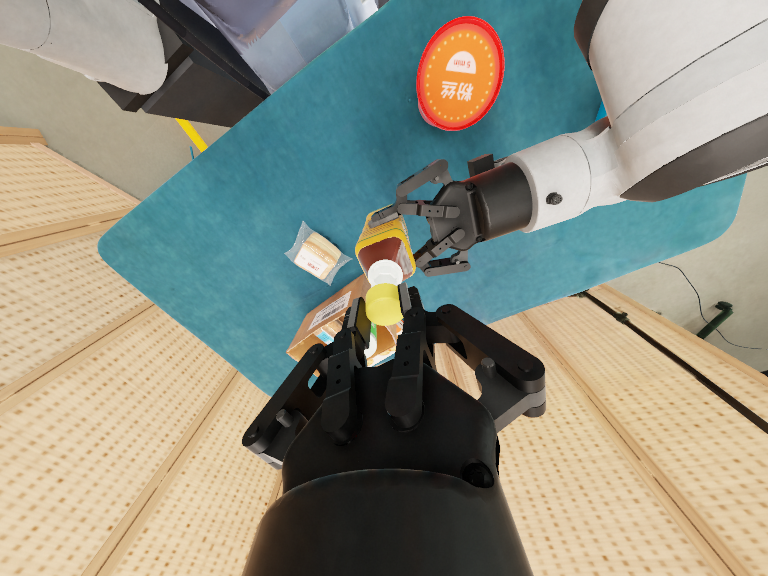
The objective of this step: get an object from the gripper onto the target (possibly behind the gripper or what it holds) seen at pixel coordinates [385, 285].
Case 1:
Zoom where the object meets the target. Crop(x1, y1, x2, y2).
crop(330, 230, 430, 330)
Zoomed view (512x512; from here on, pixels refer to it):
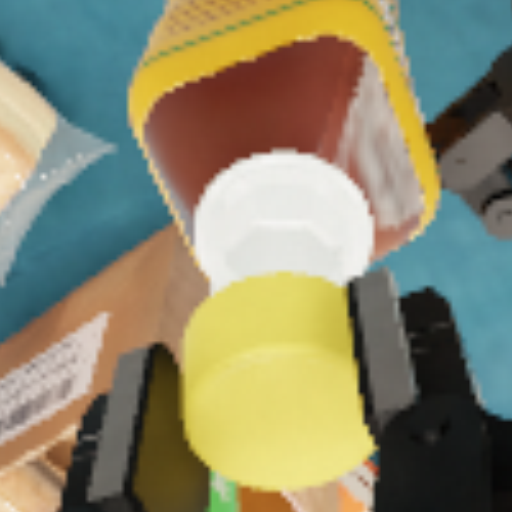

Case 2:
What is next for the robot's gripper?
Swing the object's tail end 3.8° to the left and 9.3° nearer to the camera, pivoting on its leading end. Shift the object 2.0 mm nearer to the camera. Then guide it straight on.
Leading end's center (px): (280, 347)
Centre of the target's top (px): (281, 282)
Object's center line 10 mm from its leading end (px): (283, 390)
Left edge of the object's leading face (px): (183, 348)
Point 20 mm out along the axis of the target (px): (280, 345)
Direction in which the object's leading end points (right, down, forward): [-0.05, -0.64, 0.77]
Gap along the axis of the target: 17.3 mm
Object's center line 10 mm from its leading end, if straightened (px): (279, 382)
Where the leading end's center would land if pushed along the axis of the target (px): (281, 292)
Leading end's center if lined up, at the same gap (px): (280, 336)
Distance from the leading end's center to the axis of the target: 2.0 mm
